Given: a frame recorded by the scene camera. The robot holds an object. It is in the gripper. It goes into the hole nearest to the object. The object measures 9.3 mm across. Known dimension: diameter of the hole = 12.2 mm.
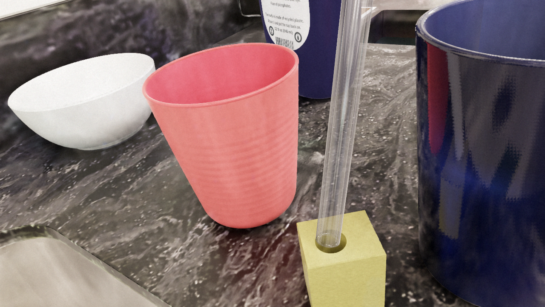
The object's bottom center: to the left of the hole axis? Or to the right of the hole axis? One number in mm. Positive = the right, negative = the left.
-1.1
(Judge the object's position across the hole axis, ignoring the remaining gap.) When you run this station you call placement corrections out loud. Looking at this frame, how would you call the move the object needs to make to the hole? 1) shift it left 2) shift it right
2
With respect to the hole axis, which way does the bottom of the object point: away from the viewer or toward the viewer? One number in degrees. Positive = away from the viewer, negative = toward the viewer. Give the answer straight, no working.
-13
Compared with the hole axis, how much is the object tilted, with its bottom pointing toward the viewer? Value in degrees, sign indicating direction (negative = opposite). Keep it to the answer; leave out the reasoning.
13
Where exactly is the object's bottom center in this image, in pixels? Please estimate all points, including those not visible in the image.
[327, 240]
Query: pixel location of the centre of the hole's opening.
[330, 241]
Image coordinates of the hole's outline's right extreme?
[346, 240]
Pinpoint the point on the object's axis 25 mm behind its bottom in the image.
[335, 181]
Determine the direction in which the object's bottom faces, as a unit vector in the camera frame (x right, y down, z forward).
[-0.05, 0.93, 0.36]
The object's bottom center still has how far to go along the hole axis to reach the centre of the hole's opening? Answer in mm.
1.5 mm
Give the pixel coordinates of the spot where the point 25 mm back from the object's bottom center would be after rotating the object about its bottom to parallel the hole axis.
[323, 190]
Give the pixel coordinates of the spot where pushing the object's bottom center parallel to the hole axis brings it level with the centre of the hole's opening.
[327, 243]
